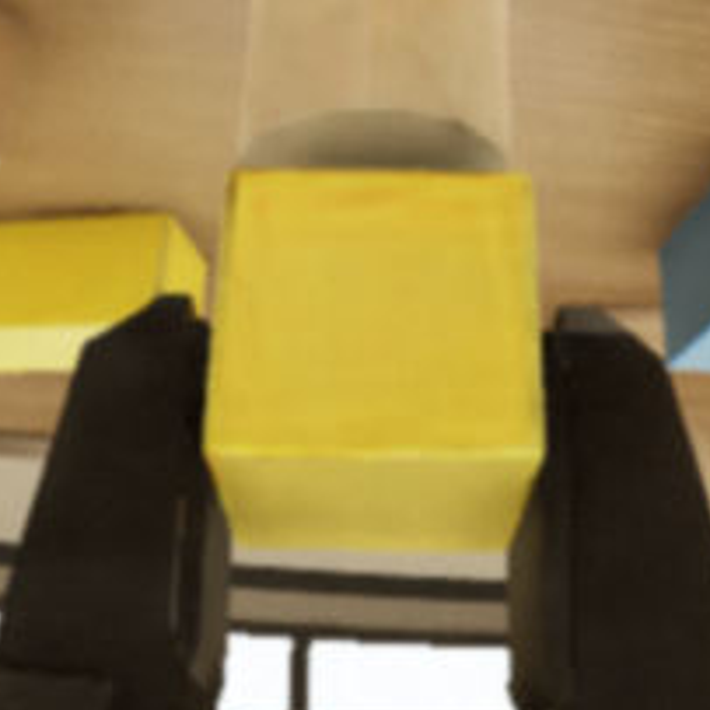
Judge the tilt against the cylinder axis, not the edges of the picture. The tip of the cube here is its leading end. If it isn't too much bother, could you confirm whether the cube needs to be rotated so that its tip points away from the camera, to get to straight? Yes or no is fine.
No
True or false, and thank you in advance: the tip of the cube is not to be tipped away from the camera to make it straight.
True
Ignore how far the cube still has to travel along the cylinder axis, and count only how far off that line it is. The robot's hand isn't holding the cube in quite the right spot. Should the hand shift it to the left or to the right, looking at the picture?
It should shift it to the left.
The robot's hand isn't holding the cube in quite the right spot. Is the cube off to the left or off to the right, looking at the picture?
It's off to the right.
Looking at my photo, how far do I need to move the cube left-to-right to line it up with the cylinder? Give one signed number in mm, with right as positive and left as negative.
-0.7 mm
